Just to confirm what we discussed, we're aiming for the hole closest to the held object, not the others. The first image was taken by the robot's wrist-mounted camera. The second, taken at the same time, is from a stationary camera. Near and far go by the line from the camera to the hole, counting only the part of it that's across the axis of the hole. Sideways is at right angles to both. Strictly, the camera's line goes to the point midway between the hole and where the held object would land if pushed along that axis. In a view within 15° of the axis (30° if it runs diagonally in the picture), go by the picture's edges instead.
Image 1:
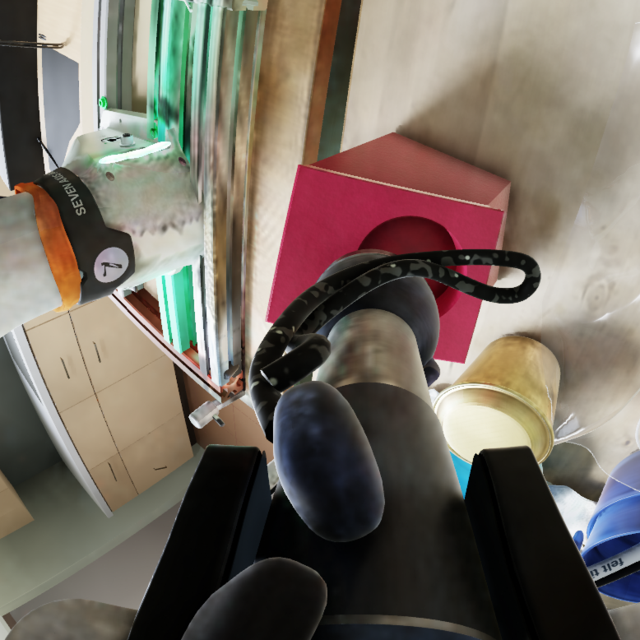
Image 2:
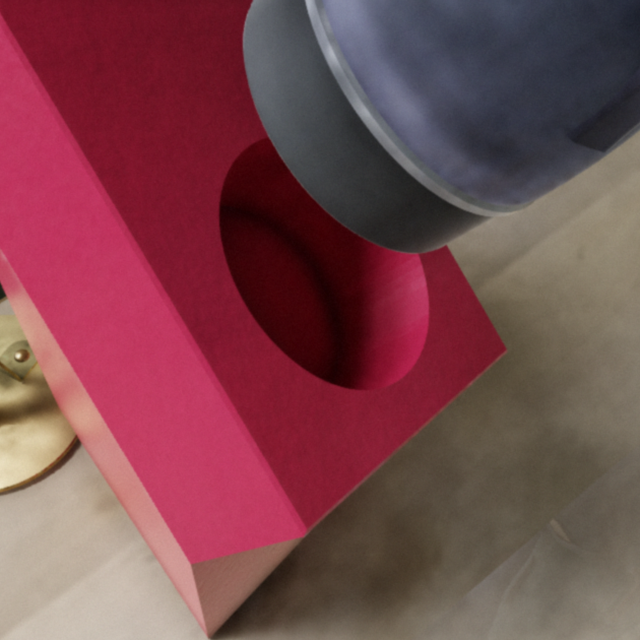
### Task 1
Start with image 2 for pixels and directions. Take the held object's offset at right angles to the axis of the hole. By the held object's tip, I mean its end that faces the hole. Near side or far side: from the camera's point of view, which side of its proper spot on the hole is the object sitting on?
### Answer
Near side
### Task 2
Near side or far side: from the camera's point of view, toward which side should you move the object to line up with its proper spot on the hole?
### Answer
Far side
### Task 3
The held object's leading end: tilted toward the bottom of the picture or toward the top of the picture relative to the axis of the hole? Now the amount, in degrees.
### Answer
up, 1 deg
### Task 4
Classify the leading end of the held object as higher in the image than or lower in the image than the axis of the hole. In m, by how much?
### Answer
higher, 0.0150 m
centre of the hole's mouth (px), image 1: (410, 272)
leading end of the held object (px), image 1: (372, 304)
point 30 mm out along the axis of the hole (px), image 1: (416, 290)
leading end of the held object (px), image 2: (363, 115)
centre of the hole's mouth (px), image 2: (334, 258)
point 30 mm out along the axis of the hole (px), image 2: (474, 166)
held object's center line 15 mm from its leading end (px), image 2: (448, 45)
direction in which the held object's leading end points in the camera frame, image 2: [-0.58, 0.30, 0.76]
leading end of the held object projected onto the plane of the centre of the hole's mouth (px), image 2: (257, 203)
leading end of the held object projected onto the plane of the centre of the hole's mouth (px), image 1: (372, 287)
